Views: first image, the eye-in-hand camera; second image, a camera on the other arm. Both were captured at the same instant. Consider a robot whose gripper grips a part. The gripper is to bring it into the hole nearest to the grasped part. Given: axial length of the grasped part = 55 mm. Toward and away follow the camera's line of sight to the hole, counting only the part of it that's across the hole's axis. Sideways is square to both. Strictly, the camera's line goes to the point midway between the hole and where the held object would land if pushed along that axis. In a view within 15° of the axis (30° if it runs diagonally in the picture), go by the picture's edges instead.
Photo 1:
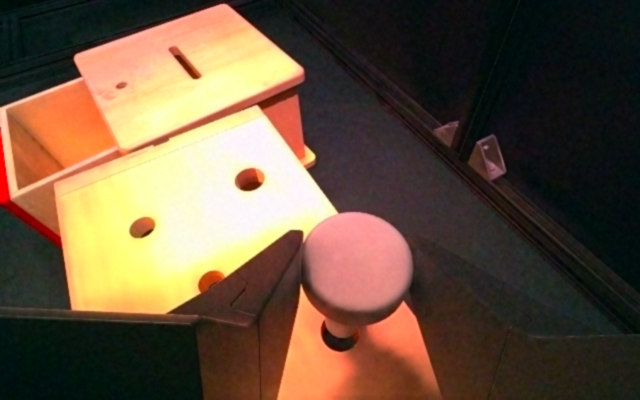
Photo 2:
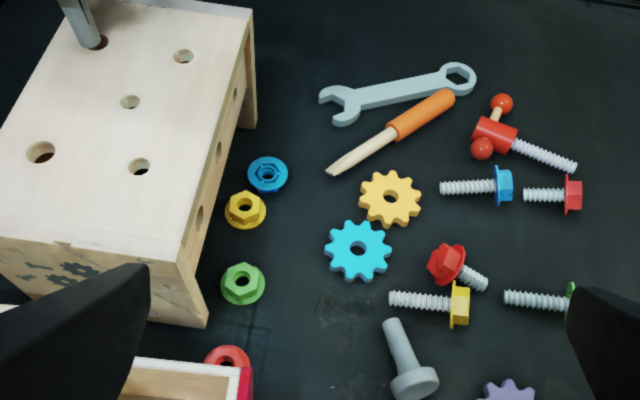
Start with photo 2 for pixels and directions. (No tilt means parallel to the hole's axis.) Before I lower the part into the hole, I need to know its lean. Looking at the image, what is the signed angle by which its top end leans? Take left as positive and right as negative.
2°

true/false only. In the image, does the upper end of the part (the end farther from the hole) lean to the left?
true

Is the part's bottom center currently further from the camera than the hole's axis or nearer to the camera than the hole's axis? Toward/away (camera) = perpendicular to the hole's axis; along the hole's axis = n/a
Nearer

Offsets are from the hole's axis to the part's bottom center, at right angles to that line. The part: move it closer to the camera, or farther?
Farther

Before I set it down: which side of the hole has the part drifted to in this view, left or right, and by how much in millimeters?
Left, 3 millimeters

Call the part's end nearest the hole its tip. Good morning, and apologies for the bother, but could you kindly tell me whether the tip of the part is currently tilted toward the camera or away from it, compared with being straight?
Toward
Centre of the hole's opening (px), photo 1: (340, 331)
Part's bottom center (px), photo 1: (342, 320)
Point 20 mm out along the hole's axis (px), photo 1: (340, 314)
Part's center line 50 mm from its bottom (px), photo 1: (355, 264)
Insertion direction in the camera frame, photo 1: [0.05, 0.59, 0.80]
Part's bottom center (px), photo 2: (90, 41)
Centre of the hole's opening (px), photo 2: (96, 42)
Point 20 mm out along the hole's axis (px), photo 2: (87, 18)
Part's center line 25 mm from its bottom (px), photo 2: (76, 10)
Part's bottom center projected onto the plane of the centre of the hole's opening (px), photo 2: (91, 44)
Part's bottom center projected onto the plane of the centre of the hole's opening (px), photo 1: (342, 322)
